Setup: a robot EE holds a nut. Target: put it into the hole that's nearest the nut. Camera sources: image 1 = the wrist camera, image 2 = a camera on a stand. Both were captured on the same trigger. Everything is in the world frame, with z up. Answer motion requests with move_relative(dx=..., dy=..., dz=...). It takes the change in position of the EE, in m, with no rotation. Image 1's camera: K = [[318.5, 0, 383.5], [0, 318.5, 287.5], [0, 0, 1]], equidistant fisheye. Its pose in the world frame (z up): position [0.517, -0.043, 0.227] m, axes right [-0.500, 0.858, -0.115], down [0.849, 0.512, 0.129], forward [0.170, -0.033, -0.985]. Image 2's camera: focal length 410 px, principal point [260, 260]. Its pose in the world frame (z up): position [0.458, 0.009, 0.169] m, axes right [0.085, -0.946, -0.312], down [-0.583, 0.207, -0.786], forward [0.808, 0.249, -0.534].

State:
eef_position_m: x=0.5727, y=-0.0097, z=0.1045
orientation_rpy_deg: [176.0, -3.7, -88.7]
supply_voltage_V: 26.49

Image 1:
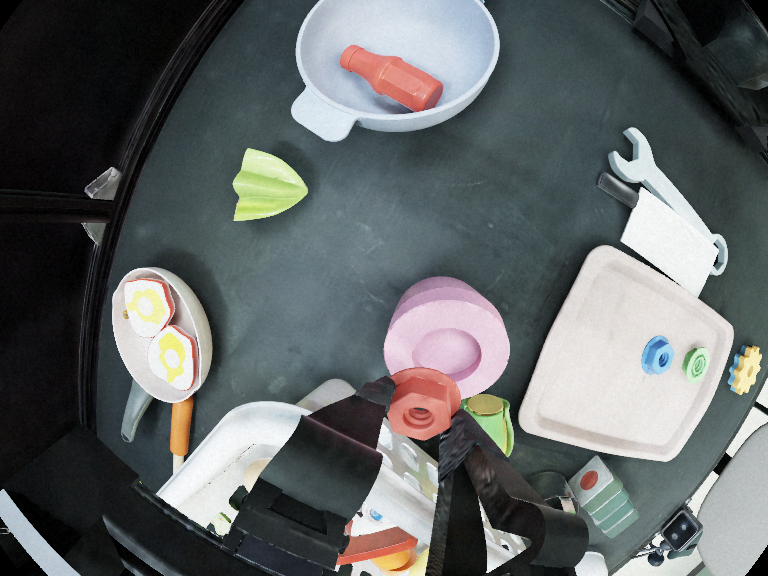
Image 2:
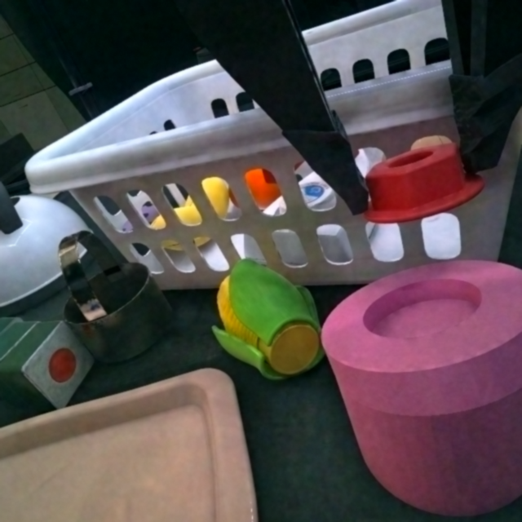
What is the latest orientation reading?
[176.0, -3.7, -88.7]
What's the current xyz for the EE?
x=0.5727, y=-0.0097, z=0.1045
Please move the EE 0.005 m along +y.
move_relative(dx=0.0000, dy=0.0050, dz=0.0000)
